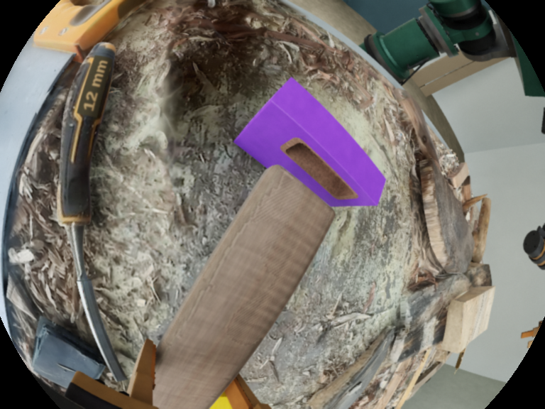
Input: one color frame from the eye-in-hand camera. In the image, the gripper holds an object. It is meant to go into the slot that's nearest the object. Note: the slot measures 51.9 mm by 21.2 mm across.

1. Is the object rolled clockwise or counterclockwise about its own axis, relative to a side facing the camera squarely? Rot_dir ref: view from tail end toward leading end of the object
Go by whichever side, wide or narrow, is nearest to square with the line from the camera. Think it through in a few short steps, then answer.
Across its leading end, its midline runs from (272, 164) to (329, 212)
Square to the camera, that would run from (268, 170) to (337, 210)
So it's rolled about 24° clockwise
Answer: clockwise

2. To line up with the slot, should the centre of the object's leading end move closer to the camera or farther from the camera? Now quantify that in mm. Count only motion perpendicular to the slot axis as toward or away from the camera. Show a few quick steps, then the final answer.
Leading end at (303, 190), slot at (320, 172)
Gap along the axis ≈ 19.5 mm
Pushed straight in, it lands at (317, 164)
Its miss has a component of 5.3 px closer to the camera
Scale that way ≈ 0.79 px/mm
Offset = 5.3 / 0.79 = 6.7 mm
Answer: farther, 6.7 mm

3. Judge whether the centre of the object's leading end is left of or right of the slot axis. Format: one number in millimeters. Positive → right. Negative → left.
-4.3

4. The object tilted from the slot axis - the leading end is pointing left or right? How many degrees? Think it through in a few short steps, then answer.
Leading end at (303, 190)
50 mm back along its center line: (257, 267)
If it were straight, that would be at (259, 267)
The difference has a component of 1.6 px left
At about 1.9 px/mm, that's 1.6 / 1.9 = 0.8 mm
Its tail end leans asin(0.8 / 50) = 1° that way, so its leading end points right
Answer: right, 1°

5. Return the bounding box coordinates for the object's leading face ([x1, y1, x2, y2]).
[267, 161, 338, 212]

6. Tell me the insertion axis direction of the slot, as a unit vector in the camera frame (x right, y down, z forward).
[0.50, -0.83, 0.26]

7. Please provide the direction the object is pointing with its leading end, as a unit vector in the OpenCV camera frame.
[0.51, -0.82, 0.25]
